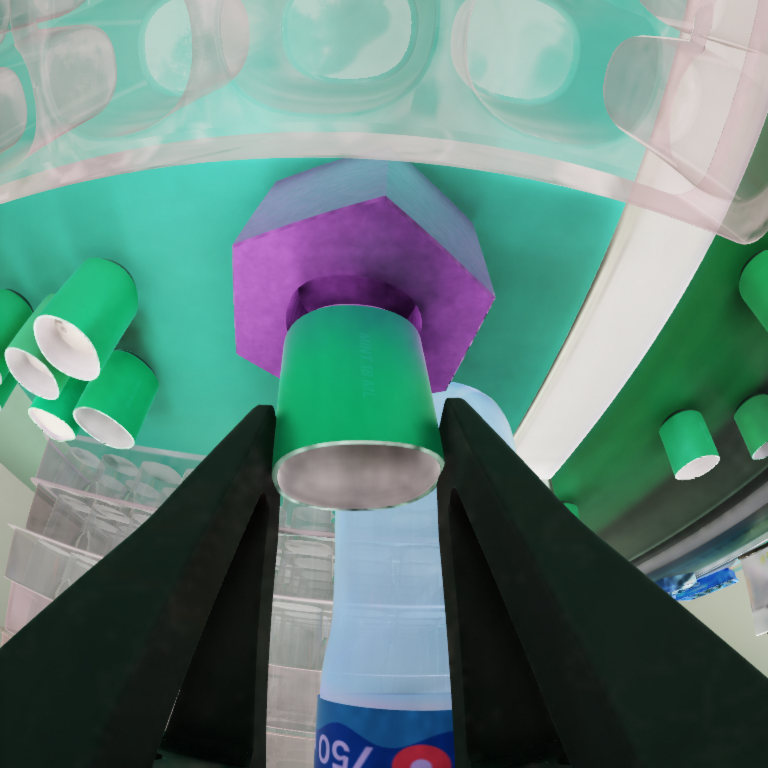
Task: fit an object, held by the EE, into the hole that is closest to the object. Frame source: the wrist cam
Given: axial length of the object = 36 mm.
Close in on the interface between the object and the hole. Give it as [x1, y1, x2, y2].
[190, 210, 500, 520]
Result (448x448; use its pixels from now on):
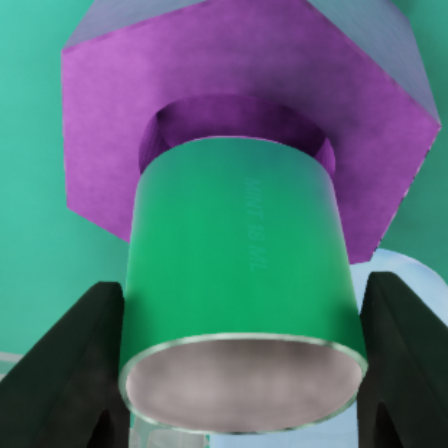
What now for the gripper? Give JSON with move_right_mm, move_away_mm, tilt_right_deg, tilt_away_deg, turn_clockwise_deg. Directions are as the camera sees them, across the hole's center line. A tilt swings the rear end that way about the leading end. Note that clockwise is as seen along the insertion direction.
{"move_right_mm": -0.2, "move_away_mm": -1.6, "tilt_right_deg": -7, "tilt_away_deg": 0, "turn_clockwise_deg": 0}
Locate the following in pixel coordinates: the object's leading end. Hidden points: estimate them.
(233, 188)
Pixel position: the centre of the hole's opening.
(235, 169)
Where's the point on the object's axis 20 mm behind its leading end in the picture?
(238, 291)
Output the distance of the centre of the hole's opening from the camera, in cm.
9.3 cm
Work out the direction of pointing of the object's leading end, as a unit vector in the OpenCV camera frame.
[-0.08, -0.77, 0.63]
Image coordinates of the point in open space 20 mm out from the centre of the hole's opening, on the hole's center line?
(222, 266)
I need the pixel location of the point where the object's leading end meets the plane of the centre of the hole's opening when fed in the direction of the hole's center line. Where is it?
(235, 177)
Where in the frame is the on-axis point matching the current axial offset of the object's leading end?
(233, 181)
